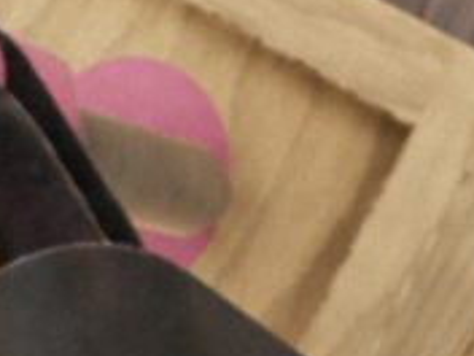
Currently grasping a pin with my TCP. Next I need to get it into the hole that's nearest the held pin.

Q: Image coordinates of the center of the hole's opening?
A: (121, 175)
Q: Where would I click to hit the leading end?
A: (208, 195)
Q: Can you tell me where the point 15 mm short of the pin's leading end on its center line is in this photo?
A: (117, 170)
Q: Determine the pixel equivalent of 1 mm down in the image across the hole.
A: 11.2
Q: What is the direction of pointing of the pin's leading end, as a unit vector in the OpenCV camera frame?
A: [0.51, 0.31, 0.80]
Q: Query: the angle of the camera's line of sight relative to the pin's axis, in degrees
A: 30.9°
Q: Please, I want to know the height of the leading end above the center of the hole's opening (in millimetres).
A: 1 mm
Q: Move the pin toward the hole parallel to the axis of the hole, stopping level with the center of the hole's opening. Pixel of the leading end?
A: (215, 197)
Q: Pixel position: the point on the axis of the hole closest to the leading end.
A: (114, 173)
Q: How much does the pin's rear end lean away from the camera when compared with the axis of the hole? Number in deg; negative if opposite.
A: 3.9
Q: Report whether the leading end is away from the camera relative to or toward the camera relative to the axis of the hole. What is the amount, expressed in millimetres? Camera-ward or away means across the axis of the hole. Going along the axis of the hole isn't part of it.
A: toward, 10 mm
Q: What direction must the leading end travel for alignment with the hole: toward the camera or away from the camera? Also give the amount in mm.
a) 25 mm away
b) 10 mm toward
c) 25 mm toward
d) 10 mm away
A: d
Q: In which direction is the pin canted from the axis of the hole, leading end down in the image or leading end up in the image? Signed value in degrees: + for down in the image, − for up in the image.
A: -1.1
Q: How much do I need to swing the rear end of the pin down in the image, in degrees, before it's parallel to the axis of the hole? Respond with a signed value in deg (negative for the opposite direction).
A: -1.1
